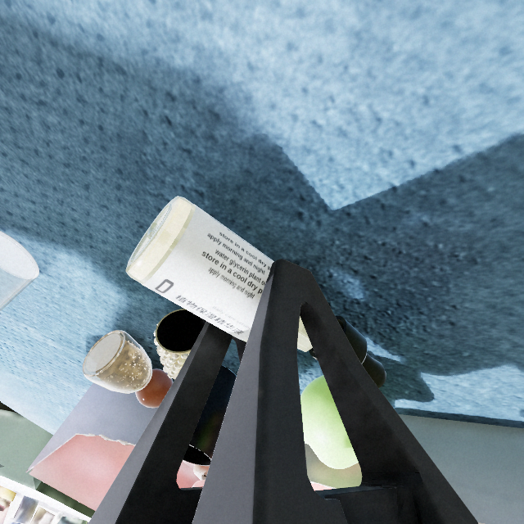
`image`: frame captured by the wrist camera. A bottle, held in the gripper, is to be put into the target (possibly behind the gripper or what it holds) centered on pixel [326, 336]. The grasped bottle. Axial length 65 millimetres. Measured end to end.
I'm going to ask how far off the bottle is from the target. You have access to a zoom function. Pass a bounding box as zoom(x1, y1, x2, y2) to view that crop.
zoom(210, 240, 380, 410)
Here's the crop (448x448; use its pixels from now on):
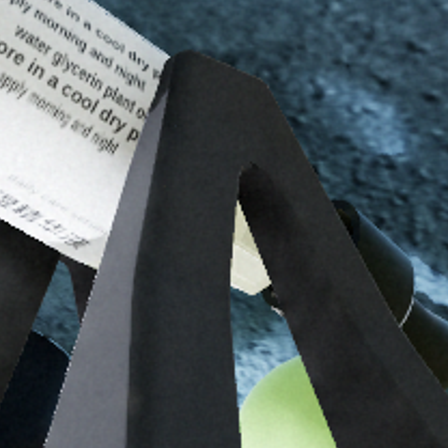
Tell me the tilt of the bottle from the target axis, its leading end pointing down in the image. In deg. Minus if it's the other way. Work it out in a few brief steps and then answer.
Leading end at x=262, y=246
30 mm back along its center line: x=93, y=138
If it were straight, that would be at x=103, y=111
The difference has a component of 26.2 px down in the image
At about 8.02 px/mm, that's 26.2 / 8.02 = 3.3 mm
Its back end leans asin(3.3 / 30) = 6° that way, so its leading end points up in the image
Answer: -6
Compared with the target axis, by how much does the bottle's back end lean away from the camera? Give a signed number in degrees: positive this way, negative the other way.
-6
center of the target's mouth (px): x=308, y=252
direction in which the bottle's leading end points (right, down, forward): [0.75, 0.53, 0.39]
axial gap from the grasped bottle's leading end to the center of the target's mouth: 6.3 mm
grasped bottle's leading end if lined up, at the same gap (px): x=278, y=226
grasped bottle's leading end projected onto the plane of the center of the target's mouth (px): x=293, y=272
